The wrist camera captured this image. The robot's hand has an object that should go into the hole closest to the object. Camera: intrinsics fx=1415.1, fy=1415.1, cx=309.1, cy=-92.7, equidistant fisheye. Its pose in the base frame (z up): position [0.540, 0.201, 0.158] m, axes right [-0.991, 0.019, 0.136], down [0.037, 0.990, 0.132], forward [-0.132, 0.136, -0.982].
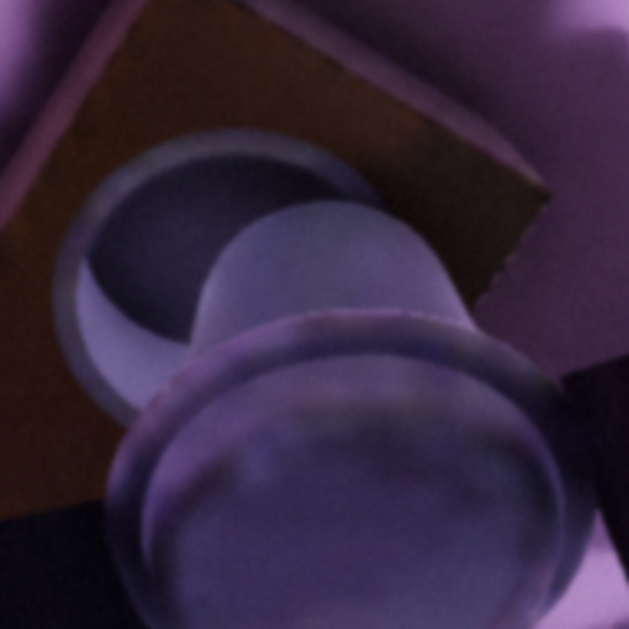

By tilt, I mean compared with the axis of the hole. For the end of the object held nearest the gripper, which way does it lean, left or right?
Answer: left

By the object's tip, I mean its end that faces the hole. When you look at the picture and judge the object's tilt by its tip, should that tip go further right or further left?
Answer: The tip should go further left.

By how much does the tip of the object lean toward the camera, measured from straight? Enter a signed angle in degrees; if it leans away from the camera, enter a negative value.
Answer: 3°

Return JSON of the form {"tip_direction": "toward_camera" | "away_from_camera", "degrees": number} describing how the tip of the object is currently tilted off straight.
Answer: {"tip_direction": "toward_camera", "degrees": 3}

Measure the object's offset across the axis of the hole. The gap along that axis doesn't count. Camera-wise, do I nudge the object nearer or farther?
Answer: nearer

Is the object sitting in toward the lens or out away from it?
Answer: out

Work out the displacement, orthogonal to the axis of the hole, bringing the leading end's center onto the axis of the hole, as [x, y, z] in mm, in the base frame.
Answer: [9.1, -0.7, 0.0]

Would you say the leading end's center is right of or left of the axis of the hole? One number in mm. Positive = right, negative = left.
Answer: 8.7

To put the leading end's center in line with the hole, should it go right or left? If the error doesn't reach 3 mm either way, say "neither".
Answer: Left

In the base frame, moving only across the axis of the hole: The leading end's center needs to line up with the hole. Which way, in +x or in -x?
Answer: +x

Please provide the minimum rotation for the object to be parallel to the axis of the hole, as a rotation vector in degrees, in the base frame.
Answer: [5, -5, 0]

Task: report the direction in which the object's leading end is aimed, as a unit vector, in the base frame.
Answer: [-0.09, -0.08, -0.99]

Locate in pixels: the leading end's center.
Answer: [325, 306]

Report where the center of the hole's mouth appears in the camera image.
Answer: [232, 300]

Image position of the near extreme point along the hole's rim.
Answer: [190, 159]

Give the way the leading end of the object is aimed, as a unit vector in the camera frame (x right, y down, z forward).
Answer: [-0.05, -0.22, 0.98]

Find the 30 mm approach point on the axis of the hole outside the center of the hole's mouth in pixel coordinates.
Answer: [265, 445]

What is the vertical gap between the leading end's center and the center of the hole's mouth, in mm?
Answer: 1.5 mm

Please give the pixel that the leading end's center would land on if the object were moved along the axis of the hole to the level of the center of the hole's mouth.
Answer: [322, 300]
